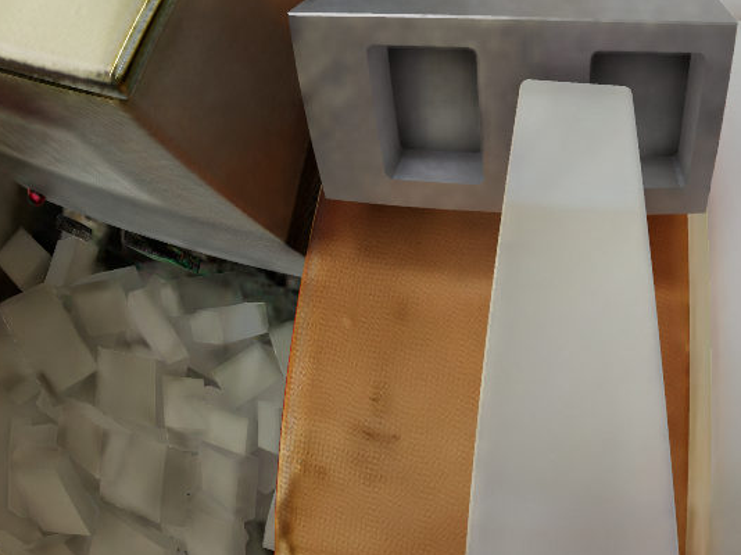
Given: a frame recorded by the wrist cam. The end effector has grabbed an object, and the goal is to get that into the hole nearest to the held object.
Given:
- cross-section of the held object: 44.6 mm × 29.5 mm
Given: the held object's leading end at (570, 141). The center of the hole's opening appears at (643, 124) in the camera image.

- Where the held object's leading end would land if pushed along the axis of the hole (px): (570, 118)
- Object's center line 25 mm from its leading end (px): (569, 208)
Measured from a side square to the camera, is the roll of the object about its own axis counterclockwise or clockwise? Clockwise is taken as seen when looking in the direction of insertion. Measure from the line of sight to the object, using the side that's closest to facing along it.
Clockwise
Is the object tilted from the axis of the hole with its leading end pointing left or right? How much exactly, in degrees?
2° right
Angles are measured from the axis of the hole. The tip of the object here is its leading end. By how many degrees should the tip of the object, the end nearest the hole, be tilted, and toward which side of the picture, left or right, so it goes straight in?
2° to the left
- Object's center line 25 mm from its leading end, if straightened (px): (571, 195)
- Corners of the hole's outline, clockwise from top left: (590, 50), (707, 53), (687, 187), (584, 187)
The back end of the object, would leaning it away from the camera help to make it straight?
No
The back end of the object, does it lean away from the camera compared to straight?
Yes
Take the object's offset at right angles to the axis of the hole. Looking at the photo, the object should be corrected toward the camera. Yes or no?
No
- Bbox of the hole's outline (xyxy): [584, 50, 707, 187]
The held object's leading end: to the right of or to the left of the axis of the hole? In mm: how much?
22.1 mm left
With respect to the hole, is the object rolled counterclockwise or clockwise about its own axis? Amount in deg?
3° clockwise
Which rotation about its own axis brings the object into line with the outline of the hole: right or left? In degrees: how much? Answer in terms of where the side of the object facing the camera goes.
3° left
